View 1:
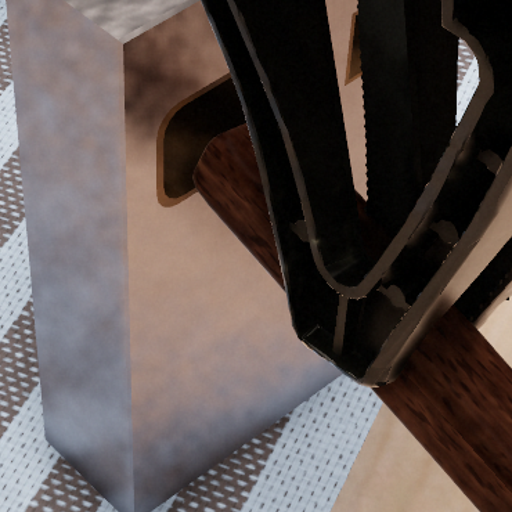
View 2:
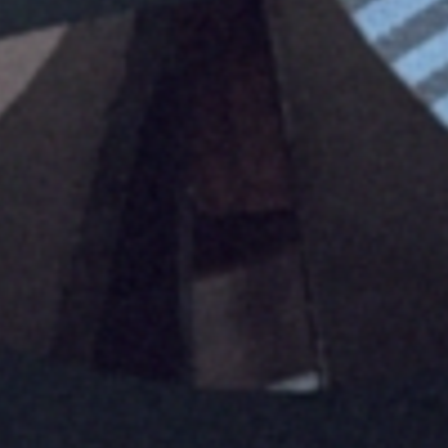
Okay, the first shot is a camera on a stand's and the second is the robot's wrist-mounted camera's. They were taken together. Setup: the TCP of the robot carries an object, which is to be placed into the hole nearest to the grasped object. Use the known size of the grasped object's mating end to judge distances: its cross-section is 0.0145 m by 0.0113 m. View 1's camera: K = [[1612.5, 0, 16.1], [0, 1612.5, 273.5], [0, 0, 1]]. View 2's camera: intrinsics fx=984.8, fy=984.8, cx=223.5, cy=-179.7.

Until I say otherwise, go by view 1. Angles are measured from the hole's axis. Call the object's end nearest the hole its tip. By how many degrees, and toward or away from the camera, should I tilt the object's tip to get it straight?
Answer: 10 degrees, away from the camera.

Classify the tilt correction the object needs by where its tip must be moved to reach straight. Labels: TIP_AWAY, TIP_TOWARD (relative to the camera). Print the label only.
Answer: TIP_AWAY

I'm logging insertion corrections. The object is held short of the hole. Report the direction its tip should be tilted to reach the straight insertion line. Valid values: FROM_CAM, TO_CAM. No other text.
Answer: FROM_CAM

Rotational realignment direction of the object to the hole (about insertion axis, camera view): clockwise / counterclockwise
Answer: counterclockwise

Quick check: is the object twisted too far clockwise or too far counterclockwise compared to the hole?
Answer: clockwise

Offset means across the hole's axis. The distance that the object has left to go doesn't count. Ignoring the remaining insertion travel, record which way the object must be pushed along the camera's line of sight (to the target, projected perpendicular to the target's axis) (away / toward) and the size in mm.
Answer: Away, 3.2 mm

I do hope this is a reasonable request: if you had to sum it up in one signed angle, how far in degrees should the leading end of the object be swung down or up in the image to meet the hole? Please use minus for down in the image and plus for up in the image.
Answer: -11°

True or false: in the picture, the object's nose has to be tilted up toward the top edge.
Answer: False
